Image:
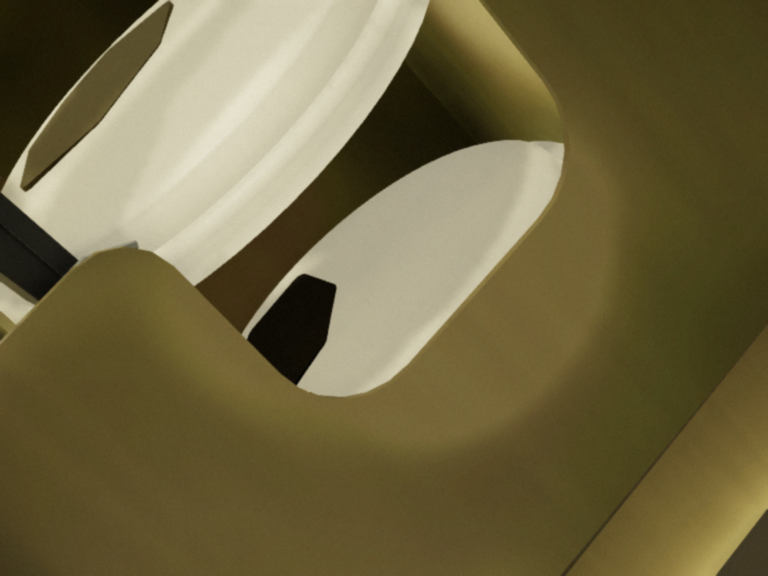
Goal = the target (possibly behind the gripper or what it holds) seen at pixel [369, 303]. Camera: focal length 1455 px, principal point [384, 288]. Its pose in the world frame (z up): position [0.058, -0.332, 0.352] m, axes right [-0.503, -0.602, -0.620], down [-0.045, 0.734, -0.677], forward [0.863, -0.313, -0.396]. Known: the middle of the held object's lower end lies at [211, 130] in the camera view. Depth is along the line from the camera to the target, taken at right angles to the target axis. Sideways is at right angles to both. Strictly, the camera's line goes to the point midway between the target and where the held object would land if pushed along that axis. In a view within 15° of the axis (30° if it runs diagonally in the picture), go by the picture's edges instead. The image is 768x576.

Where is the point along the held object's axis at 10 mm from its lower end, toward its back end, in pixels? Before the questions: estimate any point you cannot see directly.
[169, 87]
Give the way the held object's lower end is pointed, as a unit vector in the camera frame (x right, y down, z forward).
[0.62, 0.63, 0.47]
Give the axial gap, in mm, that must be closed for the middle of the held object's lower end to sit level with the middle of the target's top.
41.6 mm
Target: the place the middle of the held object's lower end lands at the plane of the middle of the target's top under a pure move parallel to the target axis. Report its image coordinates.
[371, 302]
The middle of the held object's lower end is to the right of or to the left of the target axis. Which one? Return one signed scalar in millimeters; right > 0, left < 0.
0.3
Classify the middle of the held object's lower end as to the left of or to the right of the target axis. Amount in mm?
0.3 mm right
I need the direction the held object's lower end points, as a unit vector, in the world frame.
[0.07, -0.06, -1.00]
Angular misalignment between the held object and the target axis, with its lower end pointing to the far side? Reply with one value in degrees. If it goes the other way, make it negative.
4.6
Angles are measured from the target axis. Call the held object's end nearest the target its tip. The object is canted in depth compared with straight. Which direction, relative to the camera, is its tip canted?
Away from the camera
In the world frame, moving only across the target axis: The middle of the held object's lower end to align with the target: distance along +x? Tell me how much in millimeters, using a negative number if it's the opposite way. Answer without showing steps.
0.3
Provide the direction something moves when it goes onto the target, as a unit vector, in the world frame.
[0.00, 0.00, -1.00]
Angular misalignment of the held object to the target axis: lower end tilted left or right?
right
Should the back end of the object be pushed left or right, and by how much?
Right, 1.7°
